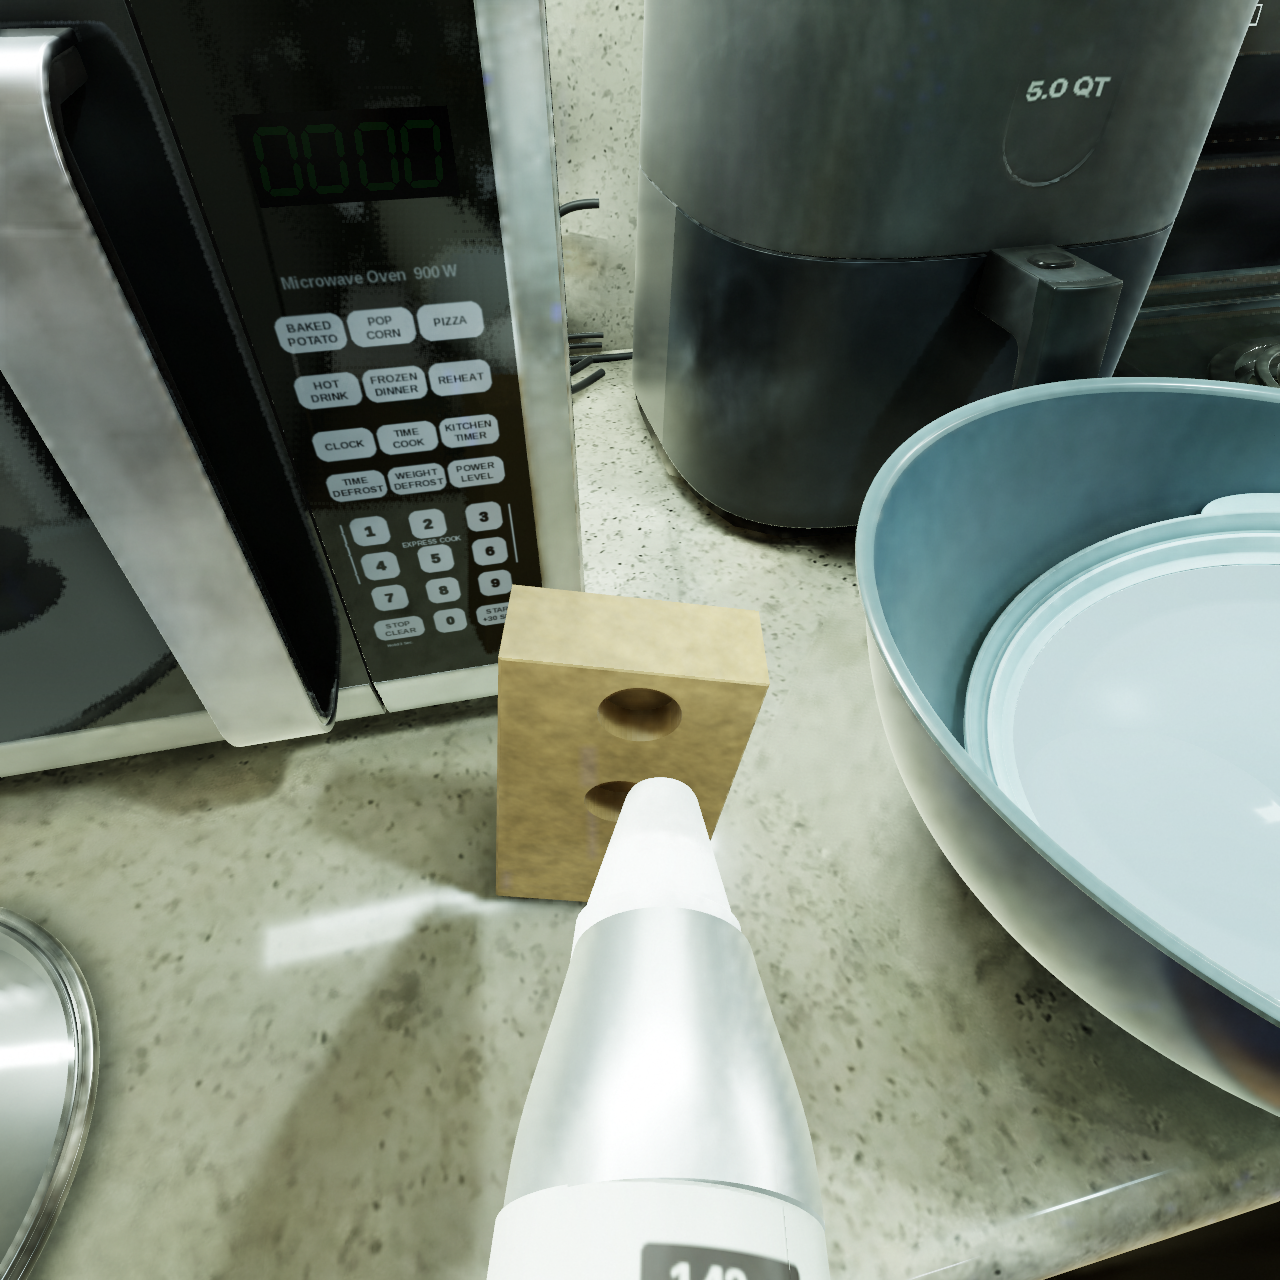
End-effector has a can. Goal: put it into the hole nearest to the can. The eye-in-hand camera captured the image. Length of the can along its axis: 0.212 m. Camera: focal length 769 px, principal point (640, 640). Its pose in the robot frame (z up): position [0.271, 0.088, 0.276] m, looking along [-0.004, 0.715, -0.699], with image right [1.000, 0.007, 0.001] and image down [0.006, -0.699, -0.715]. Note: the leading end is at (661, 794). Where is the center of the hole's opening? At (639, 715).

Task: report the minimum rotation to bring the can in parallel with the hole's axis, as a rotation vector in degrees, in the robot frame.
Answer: [6, 0, 2]
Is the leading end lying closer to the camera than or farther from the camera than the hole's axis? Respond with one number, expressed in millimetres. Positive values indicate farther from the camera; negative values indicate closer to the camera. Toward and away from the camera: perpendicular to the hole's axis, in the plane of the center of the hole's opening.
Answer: +4
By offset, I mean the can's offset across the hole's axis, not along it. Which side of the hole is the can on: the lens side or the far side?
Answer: the far side
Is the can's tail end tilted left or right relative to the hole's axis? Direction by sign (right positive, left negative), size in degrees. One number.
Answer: -2
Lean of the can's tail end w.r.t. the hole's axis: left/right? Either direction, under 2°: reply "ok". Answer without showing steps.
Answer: ok
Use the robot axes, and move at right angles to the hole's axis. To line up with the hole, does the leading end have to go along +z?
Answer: Yes
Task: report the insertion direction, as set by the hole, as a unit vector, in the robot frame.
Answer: [0.00, 1.00, 0.00]
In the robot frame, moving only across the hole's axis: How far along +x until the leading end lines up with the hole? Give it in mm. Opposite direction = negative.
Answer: -6
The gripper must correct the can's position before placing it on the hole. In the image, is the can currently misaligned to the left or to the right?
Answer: To the right
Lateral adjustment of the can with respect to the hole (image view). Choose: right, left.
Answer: Left
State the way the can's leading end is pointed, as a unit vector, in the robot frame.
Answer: [0.03, 0.99, -0.11]
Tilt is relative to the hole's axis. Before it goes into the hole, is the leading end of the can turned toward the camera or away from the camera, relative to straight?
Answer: away
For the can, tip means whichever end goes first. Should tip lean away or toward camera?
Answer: toward
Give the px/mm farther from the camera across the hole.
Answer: 2.3
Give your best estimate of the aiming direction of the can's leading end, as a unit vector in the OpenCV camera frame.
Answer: [0.04, -0.62, 0.78]
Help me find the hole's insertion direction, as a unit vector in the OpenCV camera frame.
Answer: [0.01, -0.70, 0.72]
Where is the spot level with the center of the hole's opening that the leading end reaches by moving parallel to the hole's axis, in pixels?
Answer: (660, 723)
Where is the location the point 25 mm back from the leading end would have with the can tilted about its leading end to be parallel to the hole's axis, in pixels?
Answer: (663, 884)
